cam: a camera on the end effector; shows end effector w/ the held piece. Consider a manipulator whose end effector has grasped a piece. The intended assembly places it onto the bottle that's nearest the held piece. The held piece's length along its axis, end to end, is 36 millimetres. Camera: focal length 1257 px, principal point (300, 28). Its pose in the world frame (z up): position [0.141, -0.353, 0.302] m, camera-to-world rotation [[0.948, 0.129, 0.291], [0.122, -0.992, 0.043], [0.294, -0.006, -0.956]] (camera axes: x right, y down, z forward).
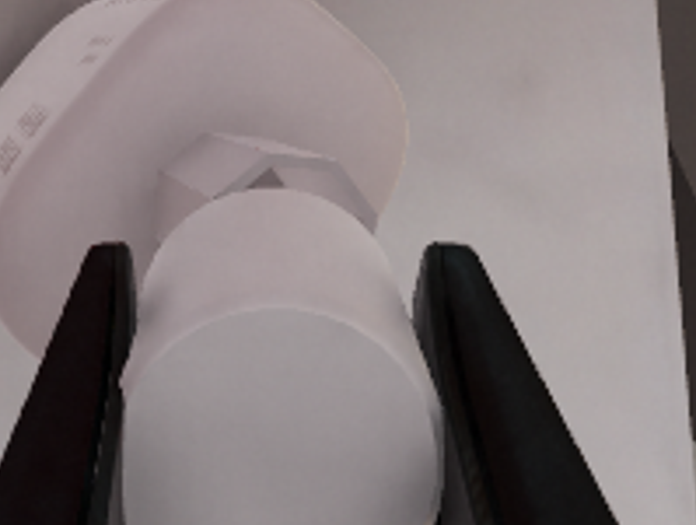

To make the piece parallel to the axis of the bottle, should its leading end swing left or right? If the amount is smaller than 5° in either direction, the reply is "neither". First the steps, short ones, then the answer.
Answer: Leading end at (270, 316)
30 mm back along its center line: (274, 434)
If it were straight, that would be at (376, 400)
The difference has a component of 97.7 px left
At about 12.53 px/mm, that's 97.7 / 12.53 = 7.8 mm
Its rear end leans asin(7.8 / 30) = 15° that way, so its leading end points right
Answer: Left

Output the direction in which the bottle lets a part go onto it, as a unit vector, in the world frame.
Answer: [0.00, 0.00, -1.00]

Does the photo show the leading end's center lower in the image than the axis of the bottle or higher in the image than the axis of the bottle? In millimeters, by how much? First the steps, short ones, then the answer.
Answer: Leading end at (270, 316), bottle at (291, 243)
Gap along the axis ≈ 13.3 mm
Pushed straight on, it lands at (237, 290)
Its miss has a component of 44.3 px down in the image
Scale that way ≈ 9.08 px/mm
Offset = 44.3 / 9.08 = 4.9 mm
Answer: Lower, 4.9 mm

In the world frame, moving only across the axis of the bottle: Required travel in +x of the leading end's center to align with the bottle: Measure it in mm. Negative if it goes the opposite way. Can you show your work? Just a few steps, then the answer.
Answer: Move right ≈ 6.2 mm, along [0.99, 0.13, 0.00]
Move down in the image ≈ -4.9 mm, along [0.13, -0.99, 0.00]
x: 6.2 × 0.99 + -4.9 × 0.13 = 5.5 mm
Answer: 5.5

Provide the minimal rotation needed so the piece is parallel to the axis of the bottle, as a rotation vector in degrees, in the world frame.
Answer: [-6, 14, 0]

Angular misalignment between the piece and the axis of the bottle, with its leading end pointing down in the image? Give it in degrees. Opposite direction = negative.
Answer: -4

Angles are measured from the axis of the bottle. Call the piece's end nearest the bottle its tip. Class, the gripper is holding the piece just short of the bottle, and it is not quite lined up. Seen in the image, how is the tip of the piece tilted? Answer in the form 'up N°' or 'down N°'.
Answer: up 4°

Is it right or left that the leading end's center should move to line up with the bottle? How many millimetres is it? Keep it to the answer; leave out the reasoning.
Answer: Right, 6.2 mm

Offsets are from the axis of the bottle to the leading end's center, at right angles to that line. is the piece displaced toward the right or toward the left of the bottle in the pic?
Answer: toward the left

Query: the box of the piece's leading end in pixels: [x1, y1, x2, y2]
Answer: [139, 187, 399, 443]

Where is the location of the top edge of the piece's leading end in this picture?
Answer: (270, 187)

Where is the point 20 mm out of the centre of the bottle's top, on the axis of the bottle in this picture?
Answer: (351, 276)

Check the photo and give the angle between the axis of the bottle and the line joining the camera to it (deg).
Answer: 19°

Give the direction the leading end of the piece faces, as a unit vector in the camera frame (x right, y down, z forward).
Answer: [-0.03, -0.07, 1.00]

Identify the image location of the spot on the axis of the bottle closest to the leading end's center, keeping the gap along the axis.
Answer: (329, 264)
